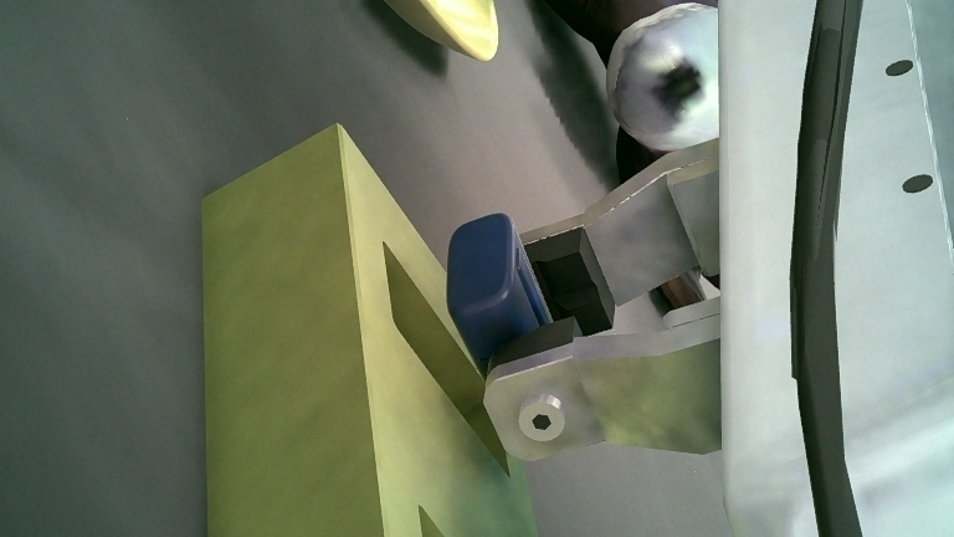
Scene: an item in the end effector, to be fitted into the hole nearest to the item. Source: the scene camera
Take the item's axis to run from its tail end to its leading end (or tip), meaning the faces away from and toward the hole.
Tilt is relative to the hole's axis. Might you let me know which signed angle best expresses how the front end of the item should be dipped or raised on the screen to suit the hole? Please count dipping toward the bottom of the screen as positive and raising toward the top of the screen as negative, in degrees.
+13.3°
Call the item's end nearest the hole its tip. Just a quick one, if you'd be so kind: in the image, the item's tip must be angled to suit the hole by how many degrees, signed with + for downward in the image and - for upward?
+13.3°
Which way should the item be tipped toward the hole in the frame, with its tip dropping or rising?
dropping
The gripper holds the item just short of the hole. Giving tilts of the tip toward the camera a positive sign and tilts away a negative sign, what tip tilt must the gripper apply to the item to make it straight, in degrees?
+2.7°
